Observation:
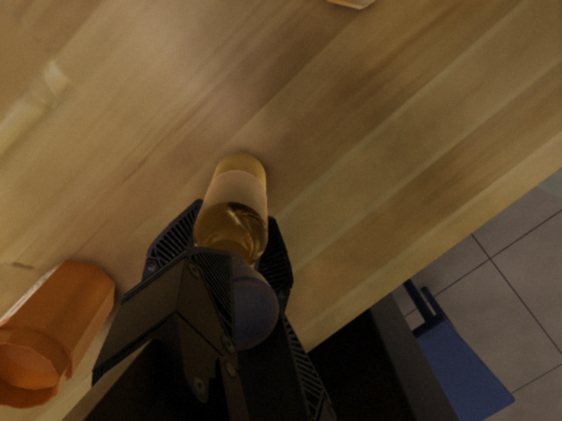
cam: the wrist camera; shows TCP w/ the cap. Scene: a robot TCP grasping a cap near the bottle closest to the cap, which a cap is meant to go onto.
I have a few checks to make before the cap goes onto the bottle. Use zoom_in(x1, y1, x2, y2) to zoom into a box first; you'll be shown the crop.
zoom_in(130, 190, 300, 360)
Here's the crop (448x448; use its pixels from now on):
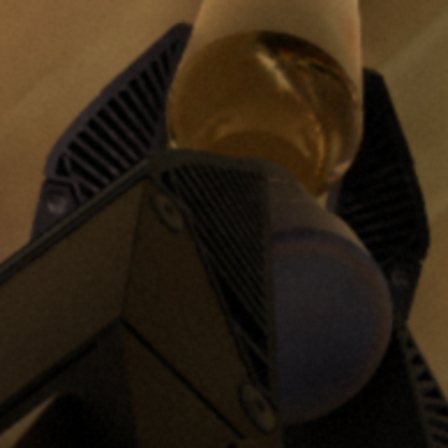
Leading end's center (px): x=244, y=221
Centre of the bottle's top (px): x=255, y=185
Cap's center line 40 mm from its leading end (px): x=283, y=318
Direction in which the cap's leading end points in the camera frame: [-0.29, -0.23, 0.93]
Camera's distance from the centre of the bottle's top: 20.9 cm
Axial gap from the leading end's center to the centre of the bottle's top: 10 mm
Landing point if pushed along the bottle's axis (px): x=249, y=195
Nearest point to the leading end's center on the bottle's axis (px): x=250, y=210
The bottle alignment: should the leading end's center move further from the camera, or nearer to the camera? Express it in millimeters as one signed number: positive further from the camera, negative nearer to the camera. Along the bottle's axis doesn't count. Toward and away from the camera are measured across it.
-3
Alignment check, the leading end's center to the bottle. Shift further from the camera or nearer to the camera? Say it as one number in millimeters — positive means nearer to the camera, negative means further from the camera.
3
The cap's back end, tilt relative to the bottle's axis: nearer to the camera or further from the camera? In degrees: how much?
Nearer, 11°
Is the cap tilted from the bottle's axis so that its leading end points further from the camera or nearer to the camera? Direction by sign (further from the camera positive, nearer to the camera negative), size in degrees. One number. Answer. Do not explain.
11
